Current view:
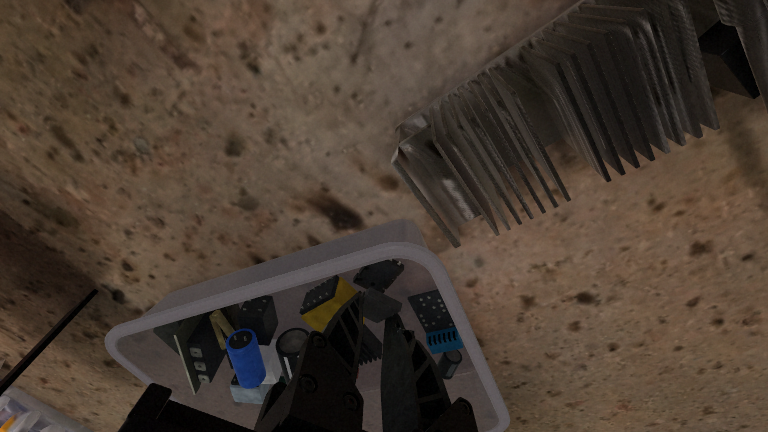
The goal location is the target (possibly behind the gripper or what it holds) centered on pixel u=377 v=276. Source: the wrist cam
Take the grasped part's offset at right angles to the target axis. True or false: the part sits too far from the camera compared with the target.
True
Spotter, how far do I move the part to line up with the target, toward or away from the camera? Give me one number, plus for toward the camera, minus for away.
+2 mm
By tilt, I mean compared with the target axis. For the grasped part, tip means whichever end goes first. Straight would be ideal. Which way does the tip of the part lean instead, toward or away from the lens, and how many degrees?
Toward the lens, 18.4°
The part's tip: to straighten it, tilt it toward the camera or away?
Away, by 18.4°.
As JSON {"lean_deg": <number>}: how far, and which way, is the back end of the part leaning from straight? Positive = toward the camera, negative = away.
{"lean_deg": -18.4}
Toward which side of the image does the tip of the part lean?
Right
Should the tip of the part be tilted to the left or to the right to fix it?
The tip should be tilted to the left.
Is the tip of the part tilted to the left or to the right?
The tip is tilted to the right.
